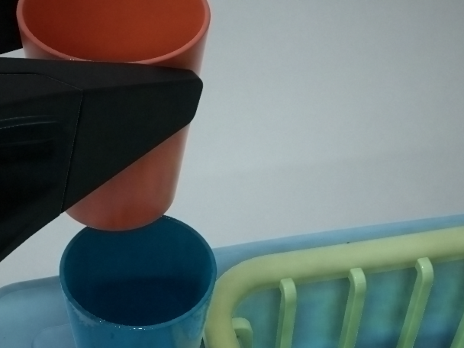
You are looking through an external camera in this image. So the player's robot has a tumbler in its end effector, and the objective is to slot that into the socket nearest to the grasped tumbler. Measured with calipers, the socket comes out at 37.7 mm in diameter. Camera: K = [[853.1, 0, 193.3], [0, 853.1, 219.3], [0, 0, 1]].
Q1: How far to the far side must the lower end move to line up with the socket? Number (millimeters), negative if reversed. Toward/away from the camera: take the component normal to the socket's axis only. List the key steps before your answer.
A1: Lower end at (115,188), socket at (138,266)
Gap along the axis ≈ 15.9 mm
Pushed straight in, it lands at (117,231)
Its miss has a component of 35.2 px to the far side
Scale that way ≈ 2.78 px/mm
Offset = 35.2 / 2.78 = 12.7 mm
Answer: -12.7

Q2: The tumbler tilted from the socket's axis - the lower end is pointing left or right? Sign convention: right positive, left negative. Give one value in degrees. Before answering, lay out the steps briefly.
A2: Lower end at (115,188)
50 mm back along its center line: (114,20)
If it were straight, that would be at (110,19)
The difference has a component of 3.8 px right
At about 4.69 px/mm, that's 3.8 / 4.69 = 0.8 mm
Its tail end leans asin(0.8 / 50) = 1° that way, so its lower end points left
Answer: -1
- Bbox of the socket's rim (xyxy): [65, 214, 212, 325]
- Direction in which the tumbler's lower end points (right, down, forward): [-0.06, 0.69, 0.72]
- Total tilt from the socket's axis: 1°
